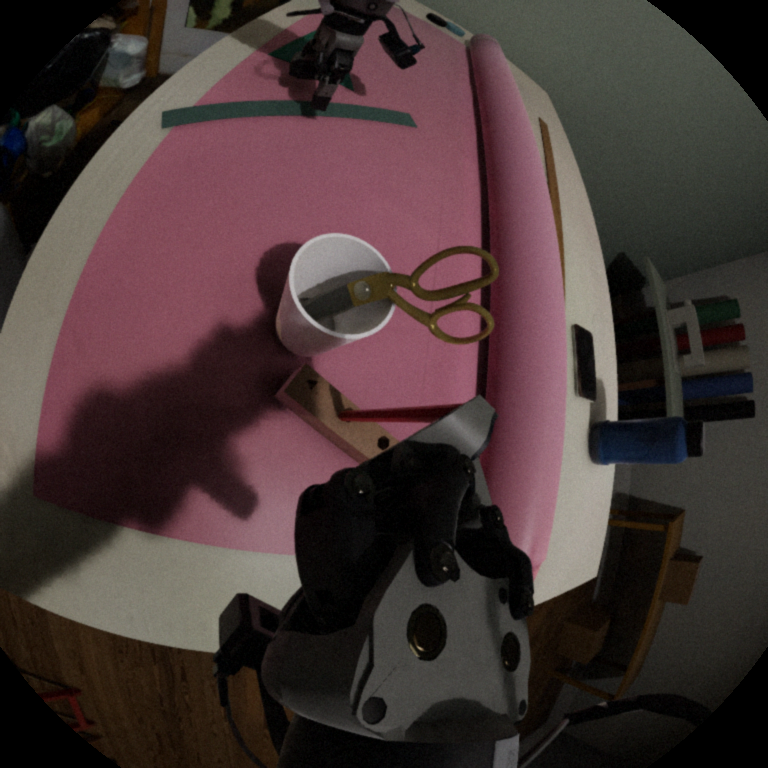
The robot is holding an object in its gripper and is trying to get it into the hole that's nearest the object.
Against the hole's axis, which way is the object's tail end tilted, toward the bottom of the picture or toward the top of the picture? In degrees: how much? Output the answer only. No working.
down, 1°
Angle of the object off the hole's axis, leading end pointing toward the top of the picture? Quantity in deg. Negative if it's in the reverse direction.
1
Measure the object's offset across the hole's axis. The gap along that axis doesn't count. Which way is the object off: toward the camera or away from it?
Toward the camera, 6.8 mm.
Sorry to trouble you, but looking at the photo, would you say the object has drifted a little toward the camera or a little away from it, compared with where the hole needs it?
toward
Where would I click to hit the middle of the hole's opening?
(348, 414)
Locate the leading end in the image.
(342, 415)
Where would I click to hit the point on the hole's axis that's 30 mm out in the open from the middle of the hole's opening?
(363, 413)
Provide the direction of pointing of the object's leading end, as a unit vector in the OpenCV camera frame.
[-0.48, 0.10, 0.87]
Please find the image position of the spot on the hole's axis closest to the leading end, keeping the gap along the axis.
(350, 414)
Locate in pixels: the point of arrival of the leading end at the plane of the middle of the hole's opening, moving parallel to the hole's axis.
(341, 416)
